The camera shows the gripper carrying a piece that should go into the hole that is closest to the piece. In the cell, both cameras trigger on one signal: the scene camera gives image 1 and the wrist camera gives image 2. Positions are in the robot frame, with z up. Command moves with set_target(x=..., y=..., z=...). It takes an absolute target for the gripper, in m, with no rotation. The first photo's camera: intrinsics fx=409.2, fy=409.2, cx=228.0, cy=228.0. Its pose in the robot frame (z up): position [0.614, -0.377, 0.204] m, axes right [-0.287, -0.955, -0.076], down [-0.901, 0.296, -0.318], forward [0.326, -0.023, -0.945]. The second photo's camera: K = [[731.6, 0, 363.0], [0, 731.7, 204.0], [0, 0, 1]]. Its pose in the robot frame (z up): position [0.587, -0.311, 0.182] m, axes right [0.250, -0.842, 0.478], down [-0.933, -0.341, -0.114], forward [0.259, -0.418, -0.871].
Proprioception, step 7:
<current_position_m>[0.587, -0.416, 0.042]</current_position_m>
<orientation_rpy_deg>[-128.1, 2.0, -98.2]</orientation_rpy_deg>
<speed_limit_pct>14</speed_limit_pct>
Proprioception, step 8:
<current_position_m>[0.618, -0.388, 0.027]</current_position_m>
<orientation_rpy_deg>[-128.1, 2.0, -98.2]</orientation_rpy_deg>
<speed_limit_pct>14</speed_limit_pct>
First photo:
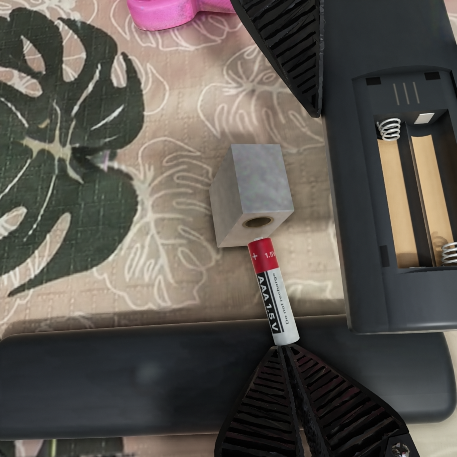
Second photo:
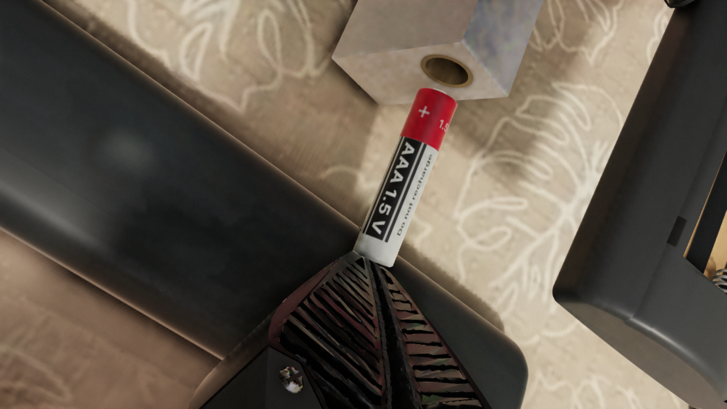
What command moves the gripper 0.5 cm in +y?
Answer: set_target(x=0.618, y=-0.383, z=0.027)
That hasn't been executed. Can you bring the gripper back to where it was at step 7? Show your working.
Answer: Now at [0.618, -0.388, 0.027]
Move by [-0.031, -0.028, 0.015]
x: 0.618 - 0.031 = 0.587
y: -0.388 - 0.028 = -0.416
z: 0.027 + 0.015 = 0.042
Answer: set_target(x=0.587, y=-0.416, z=0.042)
